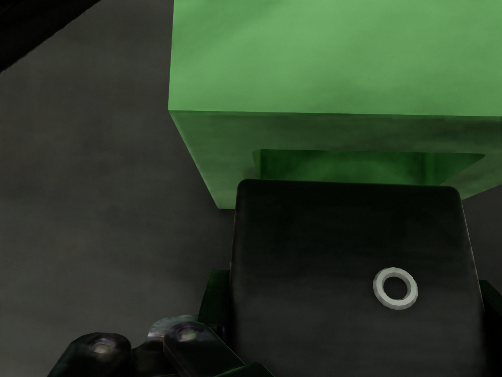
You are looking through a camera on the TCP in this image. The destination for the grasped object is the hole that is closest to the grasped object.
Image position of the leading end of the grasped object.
[337, 230]
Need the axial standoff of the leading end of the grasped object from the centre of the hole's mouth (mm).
21
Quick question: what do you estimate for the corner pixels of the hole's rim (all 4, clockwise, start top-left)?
[253, 148], [498, 153], [422, 194], [254, 190]
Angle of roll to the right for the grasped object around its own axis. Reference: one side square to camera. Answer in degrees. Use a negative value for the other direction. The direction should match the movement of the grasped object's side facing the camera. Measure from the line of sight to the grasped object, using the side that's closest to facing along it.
10
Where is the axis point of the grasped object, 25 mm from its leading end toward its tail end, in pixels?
[341, 291]
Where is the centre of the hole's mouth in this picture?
[353, 175]
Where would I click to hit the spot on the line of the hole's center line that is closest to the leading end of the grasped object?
[354, 229]
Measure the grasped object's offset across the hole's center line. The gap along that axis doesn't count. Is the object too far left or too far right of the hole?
left
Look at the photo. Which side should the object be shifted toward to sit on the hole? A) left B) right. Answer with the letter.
B
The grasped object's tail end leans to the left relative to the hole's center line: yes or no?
No
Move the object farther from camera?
No
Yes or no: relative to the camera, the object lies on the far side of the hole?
Yes
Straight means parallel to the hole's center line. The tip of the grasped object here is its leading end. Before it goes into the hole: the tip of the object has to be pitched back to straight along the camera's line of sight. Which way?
Toward the lens
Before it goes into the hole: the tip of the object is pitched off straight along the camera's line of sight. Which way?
Away from the lens
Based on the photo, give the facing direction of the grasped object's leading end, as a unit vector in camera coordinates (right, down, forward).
[0.04, -0.83, 0.56]
